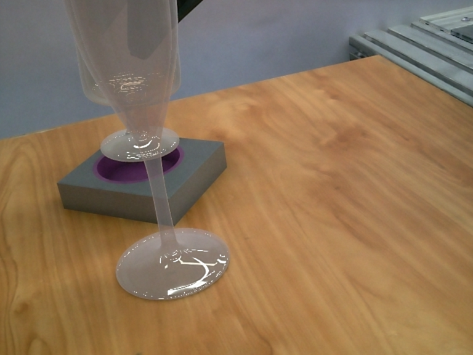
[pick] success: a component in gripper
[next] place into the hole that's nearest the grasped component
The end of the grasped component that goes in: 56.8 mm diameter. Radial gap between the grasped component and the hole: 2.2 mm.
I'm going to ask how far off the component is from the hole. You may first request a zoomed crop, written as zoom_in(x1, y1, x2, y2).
zoom_in(90, 90, 260, 260)
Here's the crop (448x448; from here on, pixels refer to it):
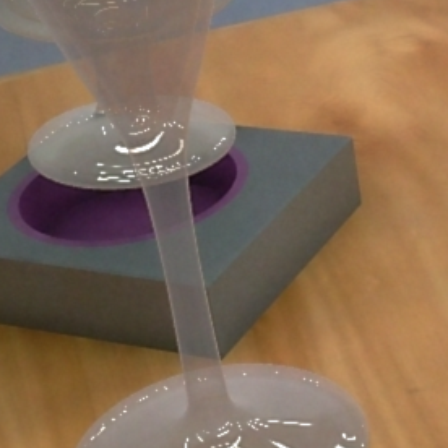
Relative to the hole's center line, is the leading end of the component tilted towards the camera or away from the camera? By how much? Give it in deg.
towards, 2°
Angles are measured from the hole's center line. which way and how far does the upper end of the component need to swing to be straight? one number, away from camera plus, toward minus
-2°
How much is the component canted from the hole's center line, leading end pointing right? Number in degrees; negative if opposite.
-4
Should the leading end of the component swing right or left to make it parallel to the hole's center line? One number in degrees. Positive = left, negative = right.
-4
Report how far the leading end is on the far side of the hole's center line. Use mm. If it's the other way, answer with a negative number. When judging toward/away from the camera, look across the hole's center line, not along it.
-1.0
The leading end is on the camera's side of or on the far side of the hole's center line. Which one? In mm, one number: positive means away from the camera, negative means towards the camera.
-1.0
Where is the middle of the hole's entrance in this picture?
(128, 185)
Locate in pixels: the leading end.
(133, 147)
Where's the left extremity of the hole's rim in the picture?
(18, 208)
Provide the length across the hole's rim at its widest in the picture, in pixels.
222 px
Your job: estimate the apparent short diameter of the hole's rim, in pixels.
96 px
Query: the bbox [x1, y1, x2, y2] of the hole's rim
[19, 136, 237, 241]
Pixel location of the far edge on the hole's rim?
(119, 141)
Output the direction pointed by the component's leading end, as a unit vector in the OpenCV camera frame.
[0.05, 0.89, 0.45]
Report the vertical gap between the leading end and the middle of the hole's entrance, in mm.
11.6 mm
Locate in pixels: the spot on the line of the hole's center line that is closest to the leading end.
(120, 148)
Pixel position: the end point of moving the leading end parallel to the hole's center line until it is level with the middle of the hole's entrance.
(141, 184)
